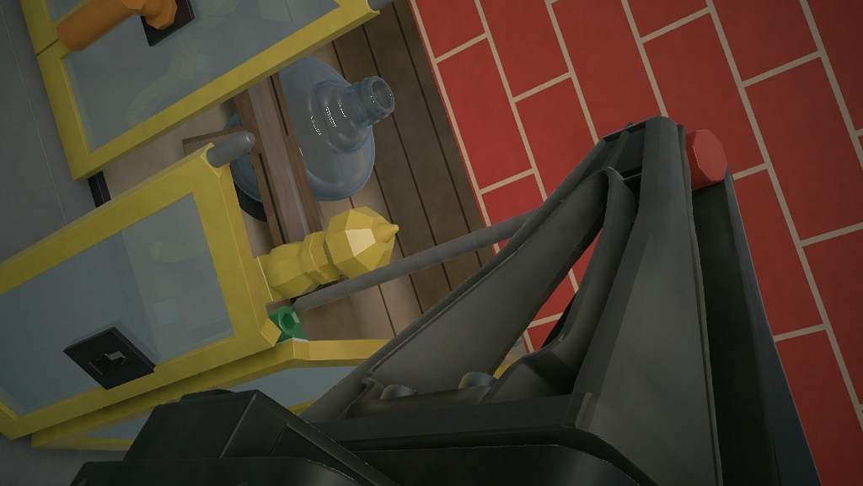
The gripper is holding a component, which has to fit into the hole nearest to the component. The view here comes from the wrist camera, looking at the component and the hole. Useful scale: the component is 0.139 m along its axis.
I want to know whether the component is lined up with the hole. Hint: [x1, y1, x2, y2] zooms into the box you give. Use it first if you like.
[230, 250, 380, 400]
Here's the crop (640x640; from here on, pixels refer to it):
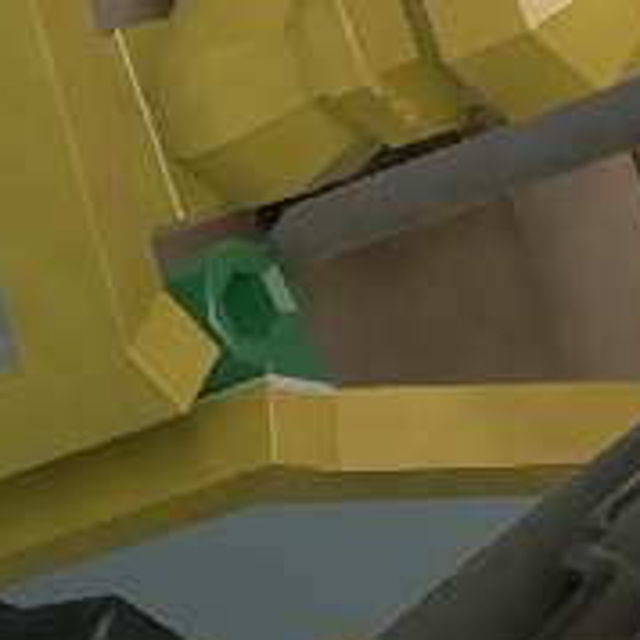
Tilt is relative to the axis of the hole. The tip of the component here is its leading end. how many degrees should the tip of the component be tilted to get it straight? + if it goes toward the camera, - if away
+16°
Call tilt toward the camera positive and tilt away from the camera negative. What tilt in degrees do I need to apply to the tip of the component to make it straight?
+16°
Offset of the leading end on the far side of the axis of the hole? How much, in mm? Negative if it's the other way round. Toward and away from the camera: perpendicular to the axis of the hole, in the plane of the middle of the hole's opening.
1.5
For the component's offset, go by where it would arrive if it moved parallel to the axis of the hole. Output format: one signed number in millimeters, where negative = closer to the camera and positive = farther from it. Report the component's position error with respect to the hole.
1.5
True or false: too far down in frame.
False
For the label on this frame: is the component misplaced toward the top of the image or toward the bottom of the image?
Top
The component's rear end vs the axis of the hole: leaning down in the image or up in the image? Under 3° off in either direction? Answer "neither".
neither
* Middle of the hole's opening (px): [257, 302]
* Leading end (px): [275, 244]
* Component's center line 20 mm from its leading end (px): [434, 186]
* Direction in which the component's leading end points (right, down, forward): [-0.62, 0.24, 0.75]
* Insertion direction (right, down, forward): [-0.79, 0.30, 0.54]
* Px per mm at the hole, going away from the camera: 10.3
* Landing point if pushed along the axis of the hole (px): [255, 251]
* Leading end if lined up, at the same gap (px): [277, 295]
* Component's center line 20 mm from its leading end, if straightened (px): [495, 161]
